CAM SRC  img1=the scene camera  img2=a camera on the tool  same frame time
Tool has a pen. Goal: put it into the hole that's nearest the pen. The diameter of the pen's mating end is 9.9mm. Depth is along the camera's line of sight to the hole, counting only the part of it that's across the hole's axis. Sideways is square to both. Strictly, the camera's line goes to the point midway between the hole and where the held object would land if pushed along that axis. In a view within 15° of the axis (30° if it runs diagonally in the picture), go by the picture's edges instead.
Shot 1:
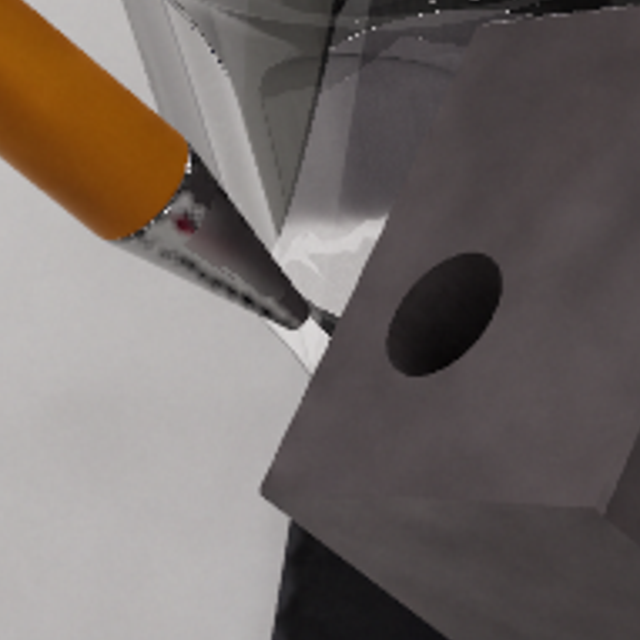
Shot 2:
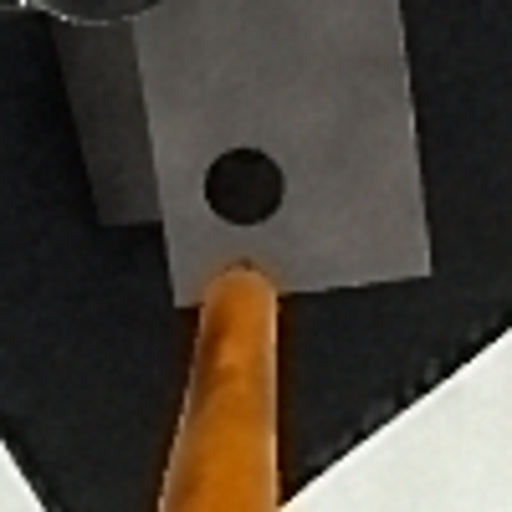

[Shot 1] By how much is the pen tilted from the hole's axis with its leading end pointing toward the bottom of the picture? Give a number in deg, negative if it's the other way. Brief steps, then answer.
Leading end at (300, 318)
20 mm back along its center line: (123, 173)
If it were straight, that would be at (123, 175)
The difference has a component of 1.7 px toward the top of the picture
At about 13.52 px/mm, that's 1.7 / 13.52 = 0.1 mm
Its rear end leans asin(0.1 / 20) = 0° that way
Final answer: 0

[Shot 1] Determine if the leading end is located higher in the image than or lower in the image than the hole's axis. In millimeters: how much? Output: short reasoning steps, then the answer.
Leading end at (300, 318), hole at (443, 313)
Gap along the axis ≈ 11.8 mm
Pushed straight in, it lands at (397, 397)
Its miss has a component of 94.4 px toward the bottom of the picture
Scale that way ≈ 12.59 px/mm
Offset = 94.4 / 12.59 = 7.5 mm
Final answer: Lower, 7.5 mm
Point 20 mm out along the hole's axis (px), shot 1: (279, 174)
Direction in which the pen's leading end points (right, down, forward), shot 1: [0.67, 0.55, 0.49]
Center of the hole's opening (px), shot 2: (244, 187)
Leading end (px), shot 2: (244, 263)
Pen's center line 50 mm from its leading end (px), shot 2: (233, 387)
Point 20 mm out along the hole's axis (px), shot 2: (242, 226)
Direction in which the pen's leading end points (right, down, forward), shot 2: [0.23, -0.29, 0.93]
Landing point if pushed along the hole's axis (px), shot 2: (245, 239)
